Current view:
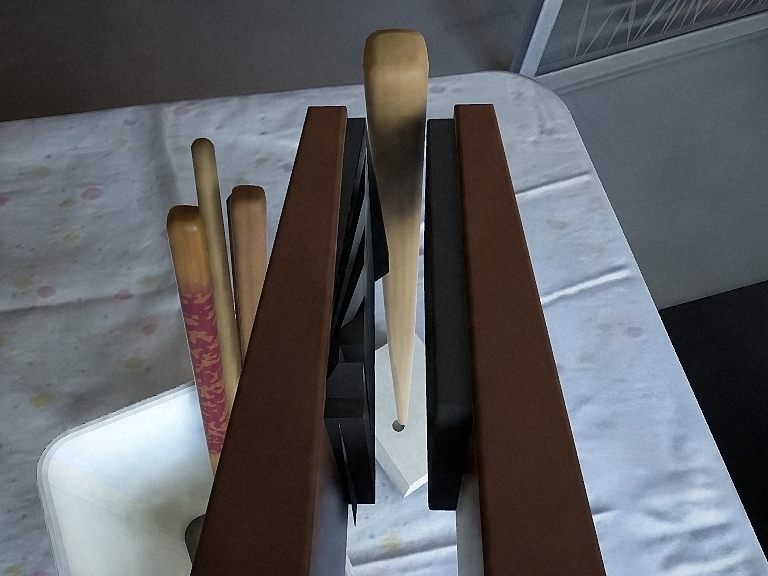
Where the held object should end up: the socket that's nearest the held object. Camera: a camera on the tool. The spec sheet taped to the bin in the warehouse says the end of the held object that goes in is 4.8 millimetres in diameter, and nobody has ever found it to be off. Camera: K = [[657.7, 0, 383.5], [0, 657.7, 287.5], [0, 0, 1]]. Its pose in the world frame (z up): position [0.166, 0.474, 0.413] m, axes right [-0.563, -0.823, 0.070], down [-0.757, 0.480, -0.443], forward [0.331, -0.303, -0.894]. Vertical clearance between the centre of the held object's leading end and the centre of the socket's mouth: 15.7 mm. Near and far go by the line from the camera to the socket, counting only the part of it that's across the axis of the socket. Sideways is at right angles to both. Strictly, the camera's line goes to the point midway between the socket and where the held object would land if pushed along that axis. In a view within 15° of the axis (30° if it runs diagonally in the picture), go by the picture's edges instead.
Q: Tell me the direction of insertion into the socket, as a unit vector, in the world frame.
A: [0.00, 0.00, -1.00]
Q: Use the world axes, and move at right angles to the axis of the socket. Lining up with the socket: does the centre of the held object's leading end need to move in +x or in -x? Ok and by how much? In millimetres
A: 2 mm +x
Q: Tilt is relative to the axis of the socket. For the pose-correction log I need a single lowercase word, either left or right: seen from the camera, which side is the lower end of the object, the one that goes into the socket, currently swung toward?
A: right
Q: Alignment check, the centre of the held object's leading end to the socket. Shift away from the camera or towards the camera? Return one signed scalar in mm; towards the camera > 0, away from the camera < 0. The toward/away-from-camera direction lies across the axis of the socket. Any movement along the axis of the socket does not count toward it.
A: -1
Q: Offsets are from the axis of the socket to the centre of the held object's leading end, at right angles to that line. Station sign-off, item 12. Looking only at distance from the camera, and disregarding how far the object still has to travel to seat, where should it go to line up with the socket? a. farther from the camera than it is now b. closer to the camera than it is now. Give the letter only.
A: a
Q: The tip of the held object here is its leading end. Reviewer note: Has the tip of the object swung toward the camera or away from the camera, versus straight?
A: The tip has swung 8° away from the camera.
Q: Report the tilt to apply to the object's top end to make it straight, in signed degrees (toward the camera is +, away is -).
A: -8°
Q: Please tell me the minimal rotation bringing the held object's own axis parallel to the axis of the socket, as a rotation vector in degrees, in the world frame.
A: [8, 2, 0]
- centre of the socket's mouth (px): x=398, y=425
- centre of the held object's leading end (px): x=402, y=420
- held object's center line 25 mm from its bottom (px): x=402, y=411
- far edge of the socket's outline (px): x=400, y=419
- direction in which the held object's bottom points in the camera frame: [0.03, 0.35, 0.94]
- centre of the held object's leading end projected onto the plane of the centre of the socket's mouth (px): x=399, y=428
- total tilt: 8 degrees
